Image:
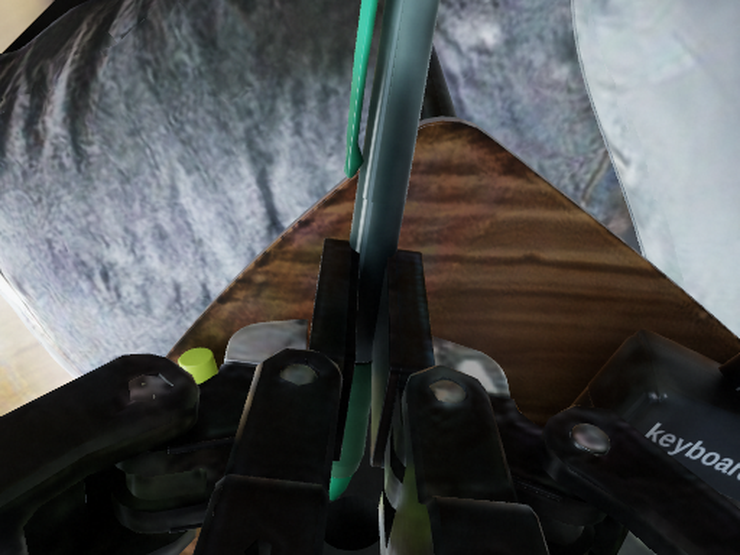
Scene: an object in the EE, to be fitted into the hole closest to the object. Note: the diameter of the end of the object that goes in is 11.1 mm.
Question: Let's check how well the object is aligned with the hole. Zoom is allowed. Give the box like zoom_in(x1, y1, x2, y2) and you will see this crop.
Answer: zoom_in(260, 355, 460, 555)
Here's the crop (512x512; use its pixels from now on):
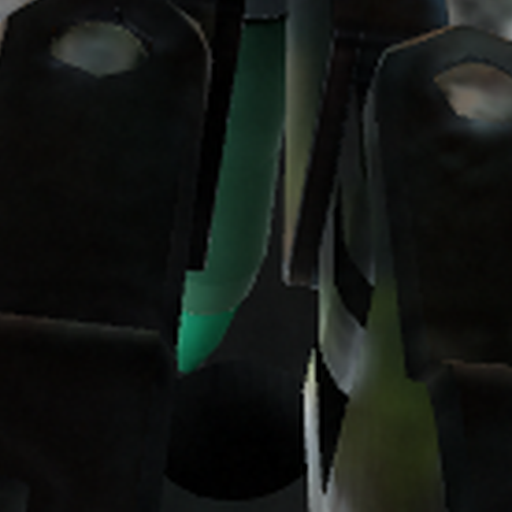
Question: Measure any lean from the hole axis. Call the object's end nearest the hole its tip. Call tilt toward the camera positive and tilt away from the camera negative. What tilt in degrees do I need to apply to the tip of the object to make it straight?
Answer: +5°
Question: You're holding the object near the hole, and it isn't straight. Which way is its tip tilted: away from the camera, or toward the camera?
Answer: away
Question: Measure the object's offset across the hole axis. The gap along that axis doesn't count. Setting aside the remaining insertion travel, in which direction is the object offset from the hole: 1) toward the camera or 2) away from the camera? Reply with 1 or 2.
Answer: 2
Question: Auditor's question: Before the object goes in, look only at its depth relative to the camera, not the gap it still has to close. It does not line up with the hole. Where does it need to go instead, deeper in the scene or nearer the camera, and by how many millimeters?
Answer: Nearer the camera, 5.8 mm
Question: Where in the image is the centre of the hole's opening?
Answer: [235, 427]
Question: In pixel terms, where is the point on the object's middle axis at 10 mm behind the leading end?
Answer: [197, 292]
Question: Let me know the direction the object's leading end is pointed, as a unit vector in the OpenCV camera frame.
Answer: [-0.14, 0.85, 0.51]
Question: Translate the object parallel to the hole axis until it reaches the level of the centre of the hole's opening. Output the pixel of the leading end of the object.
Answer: [187, 383]
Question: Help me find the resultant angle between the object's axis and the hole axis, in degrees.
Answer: 10 degrees
